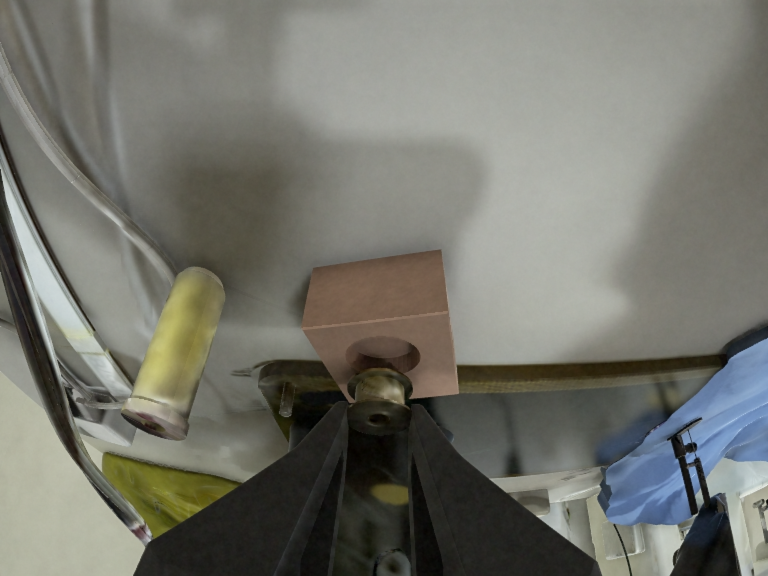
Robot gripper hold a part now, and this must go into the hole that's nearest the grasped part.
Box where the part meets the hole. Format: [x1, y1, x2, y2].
[320, 310, 450, 440]
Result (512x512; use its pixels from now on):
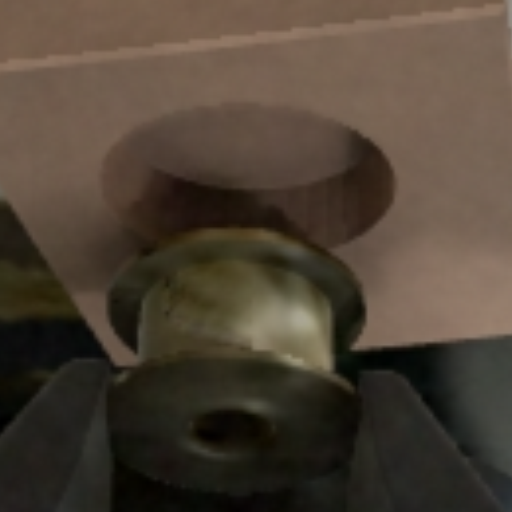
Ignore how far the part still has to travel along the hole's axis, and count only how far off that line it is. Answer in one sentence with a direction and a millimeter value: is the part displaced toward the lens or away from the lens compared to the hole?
It is displaced 9.2 mm away from the lens.
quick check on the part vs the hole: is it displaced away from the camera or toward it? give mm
away from the camera, 9.2 mm
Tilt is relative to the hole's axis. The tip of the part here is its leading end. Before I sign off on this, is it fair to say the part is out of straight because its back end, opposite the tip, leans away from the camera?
No
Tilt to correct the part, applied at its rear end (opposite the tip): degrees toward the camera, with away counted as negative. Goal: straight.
-7°
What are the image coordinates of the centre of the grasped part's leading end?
(236, 306)
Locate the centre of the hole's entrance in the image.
(247, 189)
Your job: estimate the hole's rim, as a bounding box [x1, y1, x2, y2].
[99, 103, 395, 261]
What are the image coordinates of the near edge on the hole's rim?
(250, 103)
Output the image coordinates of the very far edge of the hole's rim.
(244, 261)
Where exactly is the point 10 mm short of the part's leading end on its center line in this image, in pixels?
(232, 414)
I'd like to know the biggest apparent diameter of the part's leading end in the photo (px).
258 px
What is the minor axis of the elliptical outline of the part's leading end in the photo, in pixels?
146 px
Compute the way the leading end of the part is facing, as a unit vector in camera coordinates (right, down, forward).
[0.02, -0.65, 0.76]
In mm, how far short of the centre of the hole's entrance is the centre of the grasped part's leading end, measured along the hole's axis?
5.3 mm
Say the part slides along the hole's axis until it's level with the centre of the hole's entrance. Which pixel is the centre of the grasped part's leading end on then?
(238, 248)
